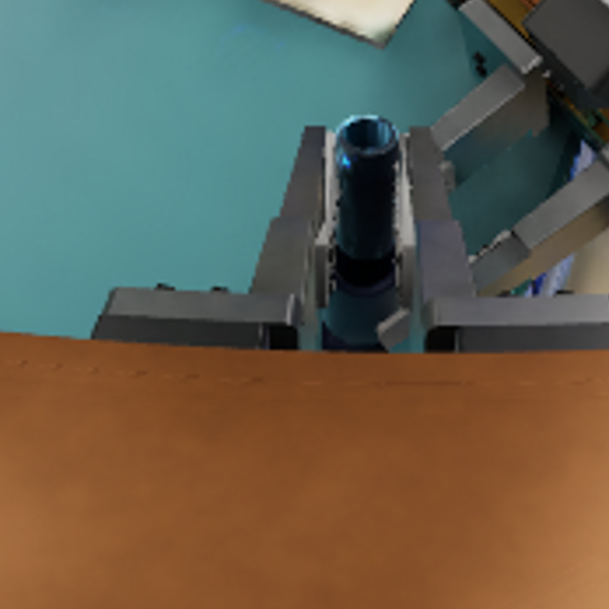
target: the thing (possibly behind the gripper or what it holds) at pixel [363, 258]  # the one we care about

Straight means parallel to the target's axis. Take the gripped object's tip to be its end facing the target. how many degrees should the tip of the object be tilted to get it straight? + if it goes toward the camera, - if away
-14°

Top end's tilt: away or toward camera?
away
